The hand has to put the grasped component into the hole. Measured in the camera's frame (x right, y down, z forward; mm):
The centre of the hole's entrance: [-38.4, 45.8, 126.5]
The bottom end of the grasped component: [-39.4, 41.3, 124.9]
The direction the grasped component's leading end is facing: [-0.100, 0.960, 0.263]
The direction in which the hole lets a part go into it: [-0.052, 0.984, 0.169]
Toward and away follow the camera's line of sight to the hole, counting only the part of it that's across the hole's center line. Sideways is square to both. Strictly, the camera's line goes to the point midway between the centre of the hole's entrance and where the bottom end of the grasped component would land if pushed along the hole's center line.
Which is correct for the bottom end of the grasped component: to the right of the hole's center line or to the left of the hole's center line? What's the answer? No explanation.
left
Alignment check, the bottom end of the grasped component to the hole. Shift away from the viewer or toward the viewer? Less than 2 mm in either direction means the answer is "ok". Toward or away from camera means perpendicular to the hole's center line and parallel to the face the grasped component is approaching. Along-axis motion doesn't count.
ok
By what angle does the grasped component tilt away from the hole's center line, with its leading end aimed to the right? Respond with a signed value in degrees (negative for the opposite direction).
-1
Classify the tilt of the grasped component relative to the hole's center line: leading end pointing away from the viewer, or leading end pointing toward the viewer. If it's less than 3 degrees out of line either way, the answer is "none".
away
